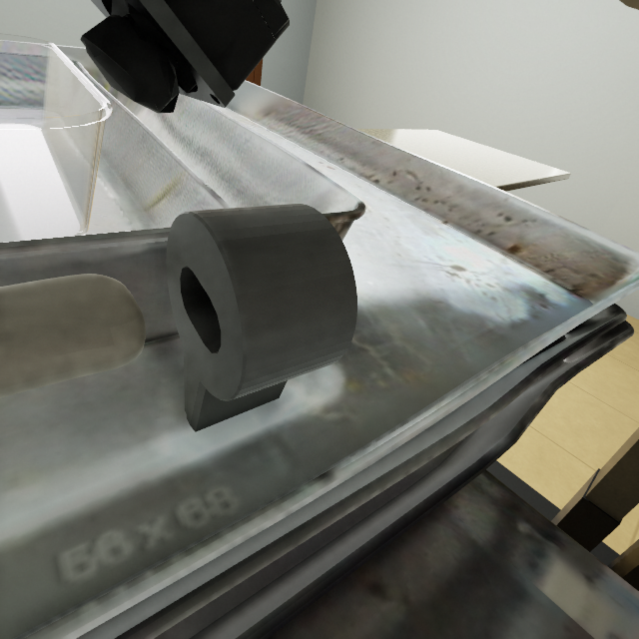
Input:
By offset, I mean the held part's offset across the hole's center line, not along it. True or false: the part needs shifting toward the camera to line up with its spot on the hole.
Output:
True
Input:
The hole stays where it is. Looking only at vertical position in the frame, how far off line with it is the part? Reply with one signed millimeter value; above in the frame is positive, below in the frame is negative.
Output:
+2.4 mm
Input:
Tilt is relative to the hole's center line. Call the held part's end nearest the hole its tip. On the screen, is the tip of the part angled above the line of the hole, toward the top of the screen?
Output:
Yes
